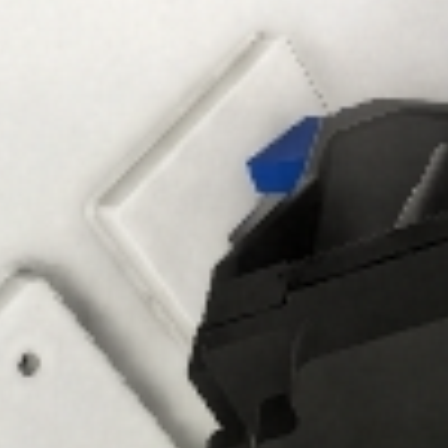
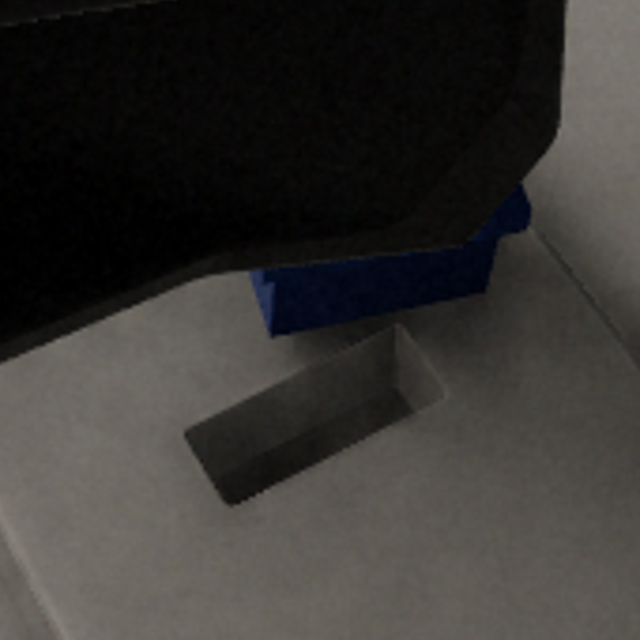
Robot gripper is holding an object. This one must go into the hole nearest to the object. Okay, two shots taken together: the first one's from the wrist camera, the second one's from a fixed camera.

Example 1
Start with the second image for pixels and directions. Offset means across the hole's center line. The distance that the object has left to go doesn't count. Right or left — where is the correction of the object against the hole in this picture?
Left

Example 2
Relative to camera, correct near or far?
Near

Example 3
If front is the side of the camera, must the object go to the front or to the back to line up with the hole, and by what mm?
To the front, 11 mm.

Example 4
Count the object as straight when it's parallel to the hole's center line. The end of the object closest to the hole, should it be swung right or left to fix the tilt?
It should be swung right.

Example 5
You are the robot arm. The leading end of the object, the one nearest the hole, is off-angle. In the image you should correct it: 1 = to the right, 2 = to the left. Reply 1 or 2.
1

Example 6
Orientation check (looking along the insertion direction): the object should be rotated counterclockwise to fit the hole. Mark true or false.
True

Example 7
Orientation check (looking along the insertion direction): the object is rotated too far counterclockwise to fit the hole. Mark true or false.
False

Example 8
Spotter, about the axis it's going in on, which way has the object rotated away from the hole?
Clockwise
